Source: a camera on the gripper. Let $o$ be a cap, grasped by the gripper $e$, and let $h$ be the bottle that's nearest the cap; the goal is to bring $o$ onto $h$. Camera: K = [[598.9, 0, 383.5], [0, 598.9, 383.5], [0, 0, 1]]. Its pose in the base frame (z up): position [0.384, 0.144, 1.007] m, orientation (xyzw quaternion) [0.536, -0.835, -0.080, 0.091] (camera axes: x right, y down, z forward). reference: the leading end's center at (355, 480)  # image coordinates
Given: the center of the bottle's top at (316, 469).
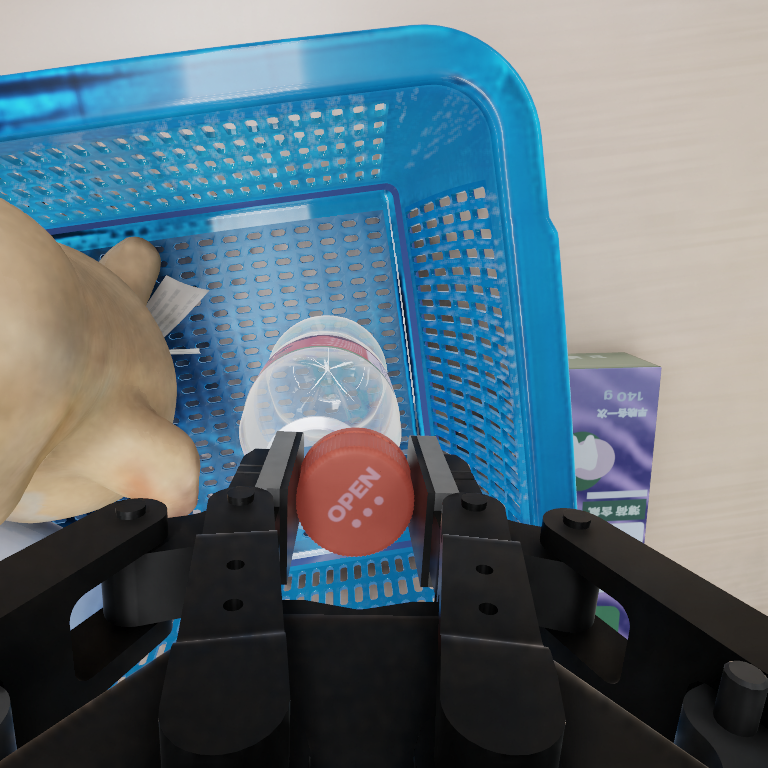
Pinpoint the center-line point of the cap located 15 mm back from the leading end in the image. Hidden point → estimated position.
(355, 504)
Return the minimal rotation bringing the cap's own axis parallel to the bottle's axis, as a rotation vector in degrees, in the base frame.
[0, -1, 0]
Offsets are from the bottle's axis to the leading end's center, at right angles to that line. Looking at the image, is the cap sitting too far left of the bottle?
No
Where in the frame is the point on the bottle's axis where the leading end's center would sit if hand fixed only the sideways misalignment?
(313, 501)
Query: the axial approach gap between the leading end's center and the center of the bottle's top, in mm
22.3 mm
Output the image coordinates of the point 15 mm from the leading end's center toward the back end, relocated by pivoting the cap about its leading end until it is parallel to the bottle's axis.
(356, 505)
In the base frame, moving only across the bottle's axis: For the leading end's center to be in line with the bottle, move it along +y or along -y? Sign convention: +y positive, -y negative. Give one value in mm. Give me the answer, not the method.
12.1
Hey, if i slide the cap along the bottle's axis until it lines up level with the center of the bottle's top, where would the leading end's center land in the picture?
(353, 451)
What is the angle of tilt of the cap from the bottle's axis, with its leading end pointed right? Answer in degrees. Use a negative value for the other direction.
1
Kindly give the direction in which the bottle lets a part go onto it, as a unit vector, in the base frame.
[0.00, 0.00, -1.00]
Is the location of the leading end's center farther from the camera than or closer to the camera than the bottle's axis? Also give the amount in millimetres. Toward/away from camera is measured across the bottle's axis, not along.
closer, 5.8 mm
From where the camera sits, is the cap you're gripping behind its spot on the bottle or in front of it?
In front
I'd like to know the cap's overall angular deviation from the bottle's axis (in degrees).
1 degree
